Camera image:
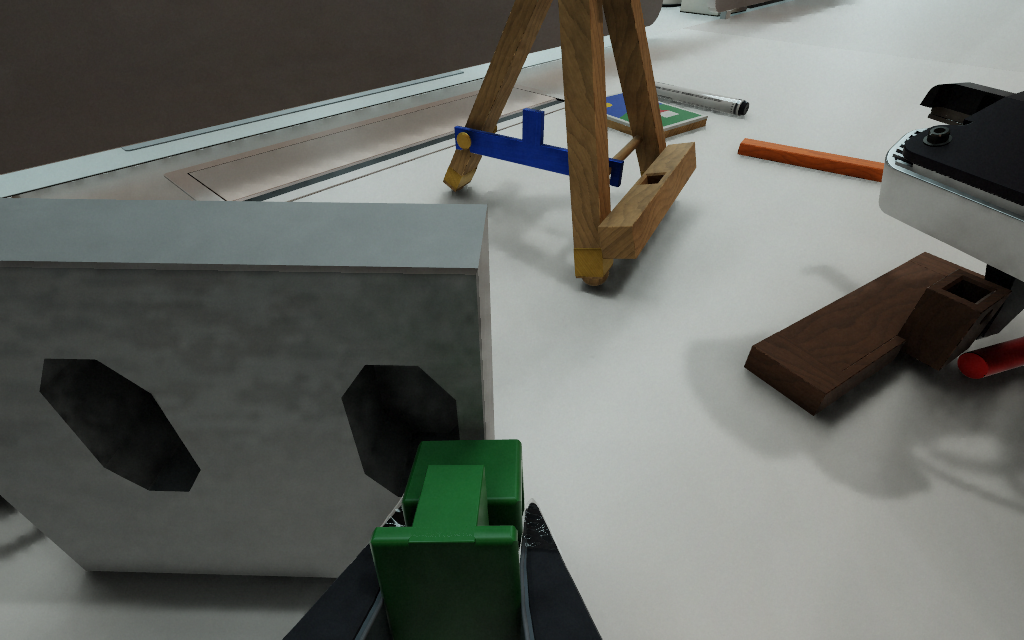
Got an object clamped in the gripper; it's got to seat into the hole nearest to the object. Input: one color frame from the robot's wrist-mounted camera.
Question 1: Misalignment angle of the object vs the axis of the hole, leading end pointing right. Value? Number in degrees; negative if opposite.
3

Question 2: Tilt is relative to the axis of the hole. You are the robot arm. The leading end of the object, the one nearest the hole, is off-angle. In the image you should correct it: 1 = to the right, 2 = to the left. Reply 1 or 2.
2

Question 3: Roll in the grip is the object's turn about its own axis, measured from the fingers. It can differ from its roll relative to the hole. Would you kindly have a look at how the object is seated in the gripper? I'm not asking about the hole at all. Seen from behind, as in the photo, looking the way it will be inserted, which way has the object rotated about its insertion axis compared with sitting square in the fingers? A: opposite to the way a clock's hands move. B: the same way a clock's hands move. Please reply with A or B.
A

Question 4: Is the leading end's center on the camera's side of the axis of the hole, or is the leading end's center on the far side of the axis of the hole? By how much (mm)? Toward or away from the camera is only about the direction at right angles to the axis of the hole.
far side, 6 mm

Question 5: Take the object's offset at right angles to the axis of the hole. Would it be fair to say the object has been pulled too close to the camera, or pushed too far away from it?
pushed

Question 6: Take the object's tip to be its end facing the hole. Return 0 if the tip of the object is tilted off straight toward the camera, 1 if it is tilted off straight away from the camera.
1

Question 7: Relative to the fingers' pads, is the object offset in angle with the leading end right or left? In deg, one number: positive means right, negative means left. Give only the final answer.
0
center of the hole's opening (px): (406, 439)
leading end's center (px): (475, 486)
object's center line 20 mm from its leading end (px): (465, 563)
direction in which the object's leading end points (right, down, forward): [0.03, -0.43, 0.90]
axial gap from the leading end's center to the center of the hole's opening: 5 mm
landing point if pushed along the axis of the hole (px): (476, 466)
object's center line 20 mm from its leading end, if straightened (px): (466, 577)
